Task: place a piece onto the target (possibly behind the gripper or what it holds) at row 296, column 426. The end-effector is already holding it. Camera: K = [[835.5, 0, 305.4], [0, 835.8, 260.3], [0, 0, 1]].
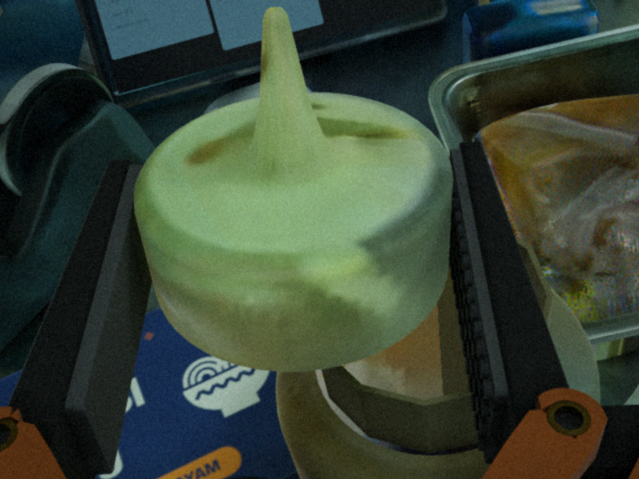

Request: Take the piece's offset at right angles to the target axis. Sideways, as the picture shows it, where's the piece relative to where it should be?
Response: Too far left
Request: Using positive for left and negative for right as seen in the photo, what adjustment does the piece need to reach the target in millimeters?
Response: -26.9 mm
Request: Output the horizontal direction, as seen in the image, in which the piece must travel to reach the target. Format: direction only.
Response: right
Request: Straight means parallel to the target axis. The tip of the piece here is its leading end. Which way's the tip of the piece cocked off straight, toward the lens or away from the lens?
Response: Toward
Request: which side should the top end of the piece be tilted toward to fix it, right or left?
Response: left
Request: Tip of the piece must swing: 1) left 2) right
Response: 2
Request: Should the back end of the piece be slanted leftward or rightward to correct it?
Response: It should be slanted leftward.
